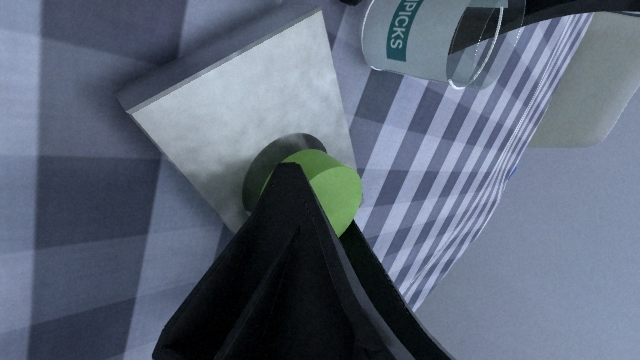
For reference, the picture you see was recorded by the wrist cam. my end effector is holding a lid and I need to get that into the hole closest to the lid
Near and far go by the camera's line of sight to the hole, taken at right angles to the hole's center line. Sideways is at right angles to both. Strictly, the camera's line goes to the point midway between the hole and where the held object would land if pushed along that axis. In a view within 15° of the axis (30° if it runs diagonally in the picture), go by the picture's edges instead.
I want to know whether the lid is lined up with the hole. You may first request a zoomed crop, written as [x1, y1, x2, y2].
[160, 80, 370, 290]
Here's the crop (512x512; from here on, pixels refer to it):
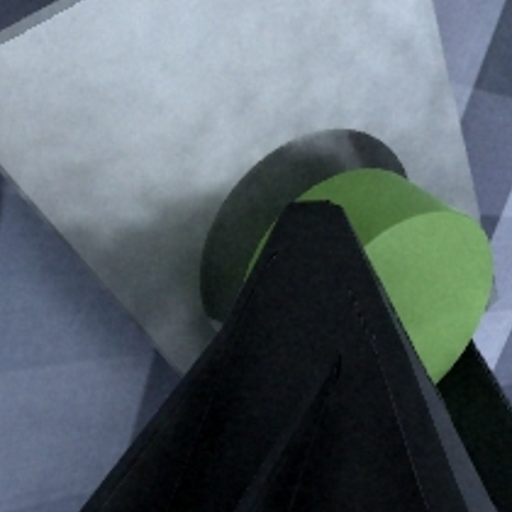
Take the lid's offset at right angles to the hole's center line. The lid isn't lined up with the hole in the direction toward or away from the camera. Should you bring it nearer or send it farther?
Nearer
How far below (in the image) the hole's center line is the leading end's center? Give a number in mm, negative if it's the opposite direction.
1
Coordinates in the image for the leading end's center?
(343, 273)
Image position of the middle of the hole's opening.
(317, 249)
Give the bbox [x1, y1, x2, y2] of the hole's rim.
[199, 129, 411, 355]
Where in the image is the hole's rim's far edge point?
(377, 296)
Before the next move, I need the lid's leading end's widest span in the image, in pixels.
229 px
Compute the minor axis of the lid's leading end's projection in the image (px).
153 px
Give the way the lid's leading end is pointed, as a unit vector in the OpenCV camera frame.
[-0.62, -0.44, 0.65]
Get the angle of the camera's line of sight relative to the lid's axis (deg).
48°
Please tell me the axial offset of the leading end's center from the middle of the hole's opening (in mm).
4 mm
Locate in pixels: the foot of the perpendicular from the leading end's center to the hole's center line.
(326, 256)
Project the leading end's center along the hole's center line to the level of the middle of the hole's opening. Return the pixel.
(333, 266)
